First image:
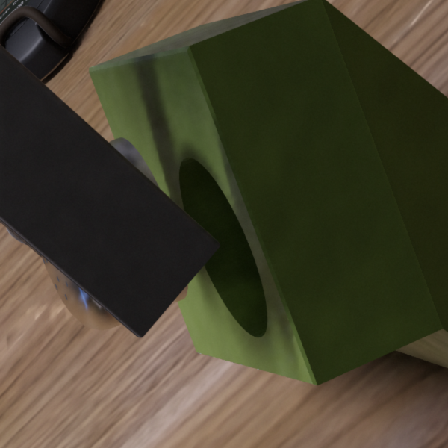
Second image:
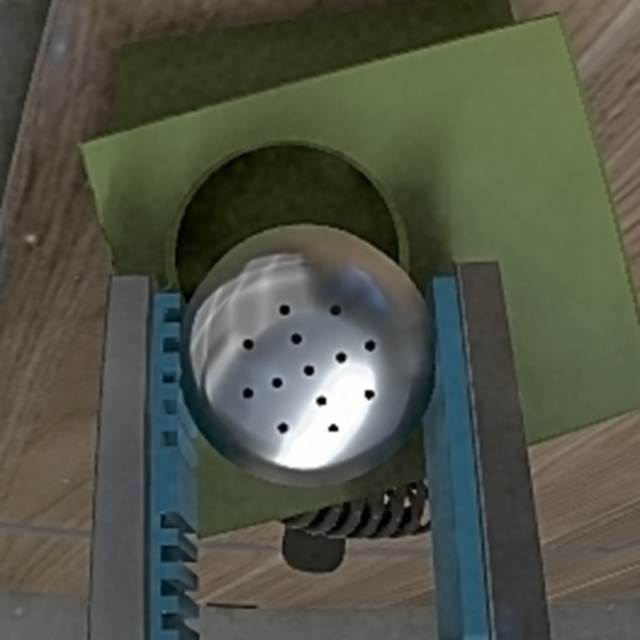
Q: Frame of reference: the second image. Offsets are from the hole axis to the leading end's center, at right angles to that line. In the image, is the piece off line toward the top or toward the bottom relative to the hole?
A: Toward the bottom
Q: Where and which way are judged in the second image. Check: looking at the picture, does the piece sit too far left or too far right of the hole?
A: Too far right
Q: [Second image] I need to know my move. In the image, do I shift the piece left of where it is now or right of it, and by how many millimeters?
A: Left of it, 2.4 mm
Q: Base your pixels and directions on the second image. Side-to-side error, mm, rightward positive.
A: 2.4 mm
